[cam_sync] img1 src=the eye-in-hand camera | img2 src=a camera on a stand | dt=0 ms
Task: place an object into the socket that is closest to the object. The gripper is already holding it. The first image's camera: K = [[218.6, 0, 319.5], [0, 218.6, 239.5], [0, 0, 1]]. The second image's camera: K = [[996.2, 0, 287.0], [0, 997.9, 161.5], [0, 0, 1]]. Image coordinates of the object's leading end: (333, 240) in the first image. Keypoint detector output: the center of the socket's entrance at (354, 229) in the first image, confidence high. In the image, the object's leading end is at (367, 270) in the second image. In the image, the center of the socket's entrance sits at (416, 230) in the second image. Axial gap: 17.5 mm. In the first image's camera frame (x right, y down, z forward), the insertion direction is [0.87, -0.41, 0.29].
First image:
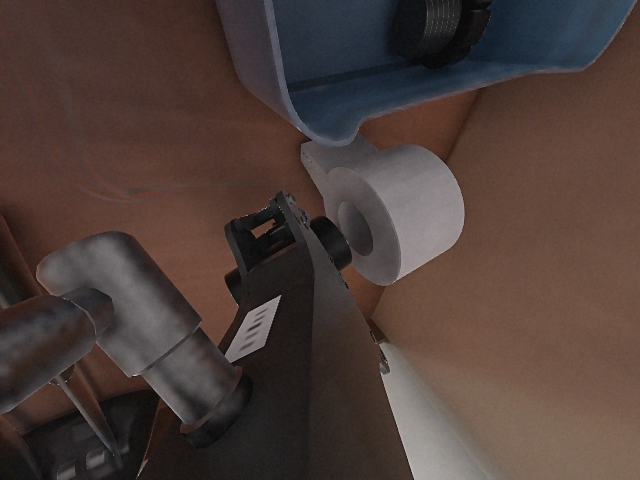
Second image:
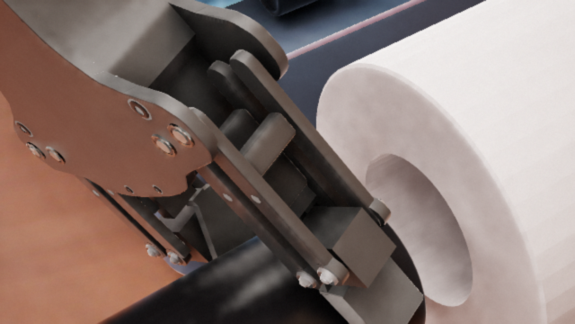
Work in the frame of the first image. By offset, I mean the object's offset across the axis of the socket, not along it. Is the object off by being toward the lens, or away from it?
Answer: Away from the lens, 2.9 mm.
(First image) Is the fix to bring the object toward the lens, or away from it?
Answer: Toward the lens, 2.9 mm.
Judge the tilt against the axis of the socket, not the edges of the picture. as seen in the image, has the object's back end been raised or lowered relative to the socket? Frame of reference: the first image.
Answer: it's been lowered.
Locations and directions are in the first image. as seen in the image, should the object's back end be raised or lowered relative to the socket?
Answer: it should be raised.
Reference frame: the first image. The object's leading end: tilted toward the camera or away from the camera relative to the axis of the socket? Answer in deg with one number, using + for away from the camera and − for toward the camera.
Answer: +0.5
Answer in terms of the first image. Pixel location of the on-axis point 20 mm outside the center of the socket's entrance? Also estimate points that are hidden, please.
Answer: (331, 240)
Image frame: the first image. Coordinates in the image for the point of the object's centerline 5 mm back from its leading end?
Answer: (327, 243)
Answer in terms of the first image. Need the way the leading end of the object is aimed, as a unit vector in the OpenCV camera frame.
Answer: [0.80, -0.52, 0.30]
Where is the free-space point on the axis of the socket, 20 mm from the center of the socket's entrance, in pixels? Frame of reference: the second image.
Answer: (354, 265)
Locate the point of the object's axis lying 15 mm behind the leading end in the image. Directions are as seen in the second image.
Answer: (321, 297)
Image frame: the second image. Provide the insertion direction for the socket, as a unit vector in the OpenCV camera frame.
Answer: [0.83, -0.41, 0.37]
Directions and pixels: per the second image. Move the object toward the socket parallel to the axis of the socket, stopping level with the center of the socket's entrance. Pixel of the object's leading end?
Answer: (421, 240)
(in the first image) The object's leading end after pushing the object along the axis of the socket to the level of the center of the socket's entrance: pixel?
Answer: (352, 230)
